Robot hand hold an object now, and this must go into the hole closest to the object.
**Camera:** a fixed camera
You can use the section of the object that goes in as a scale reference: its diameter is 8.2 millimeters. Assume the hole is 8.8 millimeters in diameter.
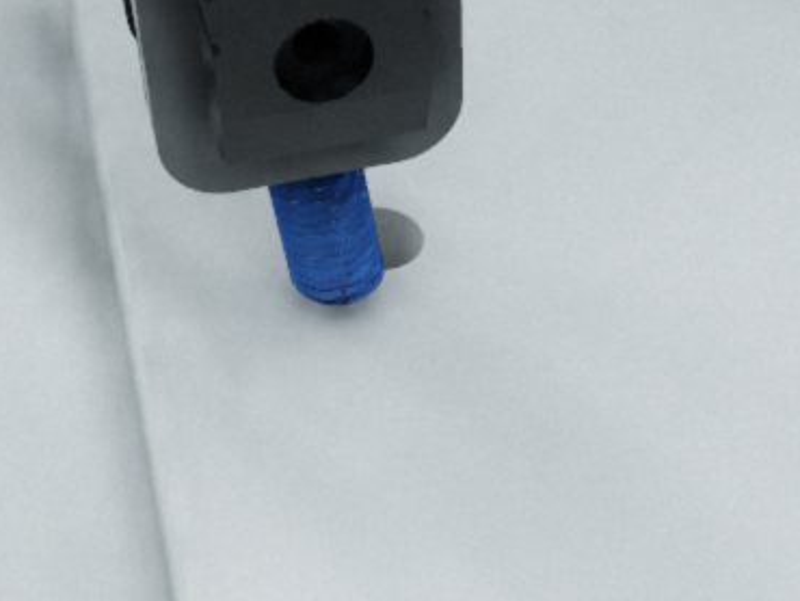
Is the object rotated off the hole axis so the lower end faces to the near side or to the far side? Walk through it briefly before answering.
Lower end at (337, 273)
10 mm back along its center line: (317, 191)
If it were straight, that would be at (337, 182)
The difference has a component of 7.1 px to the near side
At about 7.39 px/mm, that's 7.1 / 7.39 = 1.0 mm
Its upper end leans asin(1.0 / 10) = 6° that way, so its lower end points to the far side
Answer: far side
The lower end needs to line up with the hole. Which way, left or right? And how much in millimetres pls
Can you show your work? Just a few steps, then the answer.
Lower end at (337, 273), hole at (373, 236)
Gap along the axis ≈ 1.7 mm
Pushed straight in, it lands at (337, 288)
Its miss has a component of 35.1 px left
Scale that way ≈ 11.32 px/mm
Offset = 35.1 / 11.32 = 3.1 mm
Answer: 3.1 mm right
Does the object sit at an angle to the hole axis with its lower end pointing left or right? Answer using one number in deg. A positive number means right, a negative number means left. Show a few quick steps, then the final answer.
Lower end at (337, 273)
10 mm back along its center line: (317, 191)
If it were straight, that would be at (337, 182)
The difference has a component of 20.0 px left
At about 12.09 px/mm, that's 20.0 / 12.09 = 1.7 mm
Its upper end leans asin(1.7 / 10) = 10° that way, so its lower end points right
Answer: 10
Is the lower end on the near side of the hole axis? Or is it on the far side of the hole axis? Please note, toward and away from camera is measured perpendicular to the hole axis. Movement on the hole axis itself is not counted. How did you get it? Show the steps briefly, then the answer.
Lower end at (337, 273), hole at (373, 236)
Gap along the axis ≈ 1.7 mm
Pushed straight in, it lands at (337, 288)
Its miss has a component of 52.3 px to the near side
Scale that way ≈ 7.32 px/mm
Offset = 52.3 / 7.32 = 7.1 mm
Answer: near side
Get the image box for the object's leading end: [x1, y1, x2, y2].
[291, 240, 384, 308]
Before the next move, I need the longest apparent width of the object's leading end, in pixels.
94
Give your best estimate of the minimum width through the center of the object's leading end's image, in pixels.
67
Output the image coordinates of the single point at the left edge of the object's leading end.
(290, 278)
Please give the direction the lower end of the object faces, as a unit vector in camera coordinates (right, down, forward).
[0.25, 0.75, 0.61]
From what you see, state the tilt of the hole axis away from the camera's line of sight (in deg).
50
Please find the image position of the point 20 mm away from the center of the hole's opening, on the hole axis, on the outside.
(376, 52)
